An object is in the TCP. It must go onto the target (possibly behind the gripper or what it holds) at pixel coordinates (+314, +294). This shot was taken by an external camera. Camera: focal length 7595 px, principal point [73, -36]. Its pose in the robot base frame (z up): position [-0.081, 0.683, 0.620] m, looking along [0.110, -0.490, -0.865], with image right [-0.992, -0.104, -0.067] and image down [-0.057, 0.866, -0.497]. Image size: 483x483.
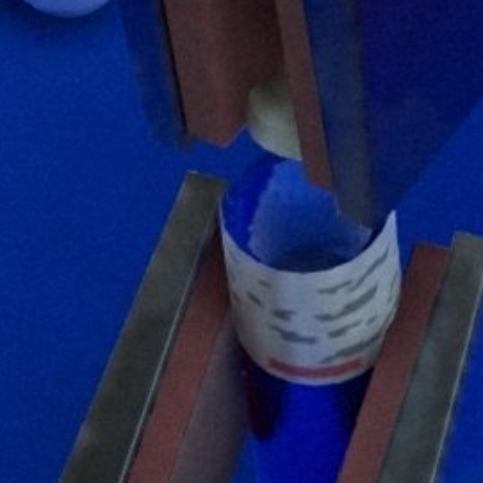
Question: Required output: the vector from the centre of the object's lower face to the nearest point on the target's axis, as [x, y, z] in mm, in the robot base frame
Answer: [0.7, -2.1, 0.0]
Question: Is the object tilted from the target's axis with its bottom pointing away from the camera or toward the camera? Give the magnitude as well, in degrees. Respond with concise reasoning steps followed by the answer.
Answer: If it were straight, the object would be seen about 29° from end-on
It's seen about 53° from end-on
Its top leans 53 - 29 = 24° away from the camera, so its bottom points toward the camera
So: Toward, 24 deg
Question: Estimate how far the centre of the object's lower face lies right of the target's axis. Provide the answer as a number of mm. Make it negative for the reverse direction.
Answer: 0.4
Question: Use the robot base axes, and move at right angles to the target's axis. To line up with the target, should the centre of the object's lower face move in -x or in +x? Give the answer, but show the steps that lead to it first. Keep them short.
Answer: Move right ≈ -0.4 mm, along [-0.99, -0.16, 0.00]
Move away from the camera ≈ 2.2 mm, along [0.16, -0.99, 0.00]
x: -0.4 × -0.99 + 2.2 × 0.16 = 0.7 mm
So: +x
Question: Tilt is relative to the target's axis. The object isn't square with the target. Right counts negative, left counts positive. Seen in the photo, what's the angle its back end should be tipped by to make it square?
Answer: 6°
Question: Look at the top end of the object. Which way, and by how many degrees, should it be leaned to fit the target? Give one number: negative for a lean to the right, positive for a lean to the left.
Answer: +6°
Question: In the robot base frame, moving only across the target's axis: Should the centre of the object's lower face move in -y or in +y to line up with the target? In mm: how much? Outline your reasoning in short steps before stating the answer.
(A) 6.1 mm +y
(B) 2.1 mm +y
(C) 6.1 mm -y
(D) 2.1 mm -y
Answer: Move right ≈ -0.4 mm, along [-0.99, -0.16, 0.00]
Move away from the camera ≈ 2.2 mm, along [0.16, -0.99, 0.00]
y: -0.4 × -0.16 + 2.2 × -0.99 = -2.1 mm
So: D
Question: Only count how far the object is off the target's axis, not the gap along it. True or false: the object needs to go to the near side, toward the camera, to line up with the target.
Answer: False
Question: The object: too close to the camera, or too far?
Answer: Too close
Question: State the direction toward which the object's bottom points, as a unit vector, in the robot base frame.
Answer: [0.04, 0.42, -0.91]
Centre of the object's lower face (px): [305, 126]
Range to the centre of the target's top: 60.4 cm
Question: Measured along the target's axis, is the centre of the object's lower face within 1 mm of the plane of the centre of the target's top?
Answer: No
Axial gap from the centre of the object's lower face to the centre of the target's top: 31.8 mm
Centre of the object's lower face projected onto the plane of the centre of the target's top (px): [321, 318]
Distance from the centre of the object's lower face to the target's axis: 2.2 mm
